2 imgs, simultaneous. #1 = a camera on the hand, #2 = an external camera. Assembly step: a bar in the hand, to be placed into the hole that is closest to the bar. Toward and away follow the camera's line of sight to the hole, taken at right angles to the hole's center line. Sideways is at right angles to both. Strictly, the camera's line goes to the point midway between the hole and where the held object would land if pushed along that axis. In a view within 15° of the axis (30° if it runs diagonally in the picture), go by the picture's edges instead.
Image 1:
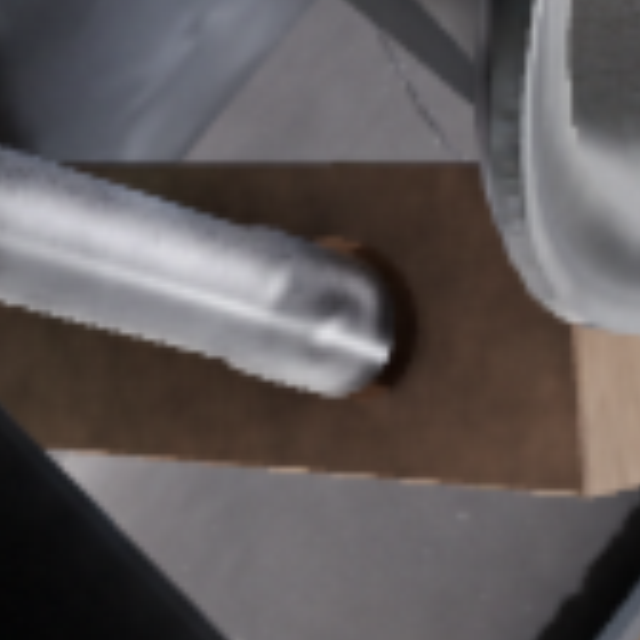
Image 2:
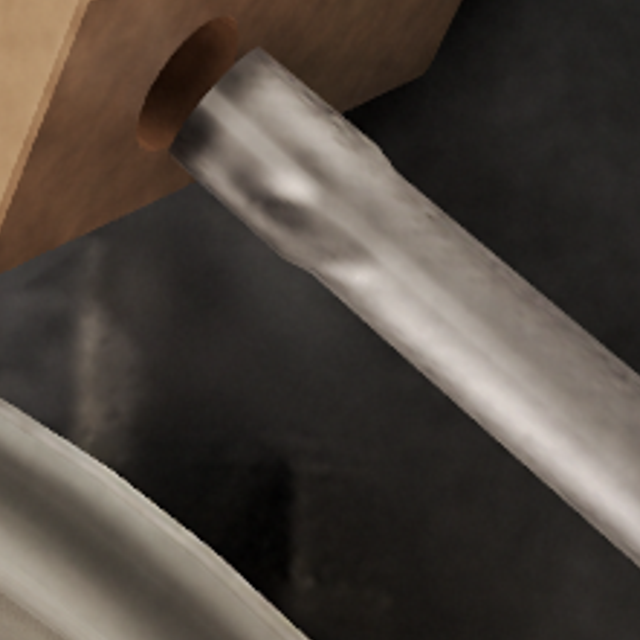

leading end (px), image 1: x=335, y=319
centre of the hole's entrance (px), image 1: x=345, y=314
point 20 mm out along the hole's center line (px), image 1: x=247, y=319
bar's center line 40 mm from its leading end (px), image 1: x=74, y=239
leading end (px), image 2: x=215, y=102
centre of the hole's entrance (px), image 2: x=190, y=86
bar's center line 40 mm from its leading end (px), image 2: x=593, y=432
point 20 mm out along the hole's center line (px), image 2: x=371, y=217
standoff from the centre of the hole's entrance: 3.0 mm
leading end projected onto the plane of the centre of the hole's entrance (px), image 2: x=189, y=84
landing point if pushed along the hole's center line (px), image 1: x=349, y=319

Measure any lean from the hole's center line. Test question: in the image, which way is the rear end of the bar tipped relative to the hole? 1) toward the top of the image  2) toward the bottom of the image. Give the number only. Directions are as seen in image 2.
2

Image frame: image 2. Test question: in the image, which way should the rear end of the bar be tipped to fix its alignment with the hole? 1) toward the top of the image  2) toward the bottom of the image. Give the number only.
1

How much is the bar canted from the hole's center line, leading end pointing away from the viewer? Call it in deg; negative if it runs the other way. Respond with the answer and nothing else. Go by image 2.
-12

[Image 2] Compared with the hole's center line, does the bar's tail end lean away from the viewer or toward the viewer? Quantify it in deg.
away, 12°

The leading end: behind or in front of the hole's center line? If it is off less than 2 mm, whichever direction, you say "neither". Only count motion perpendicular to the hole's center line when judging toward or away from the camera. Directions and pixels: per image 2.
neither
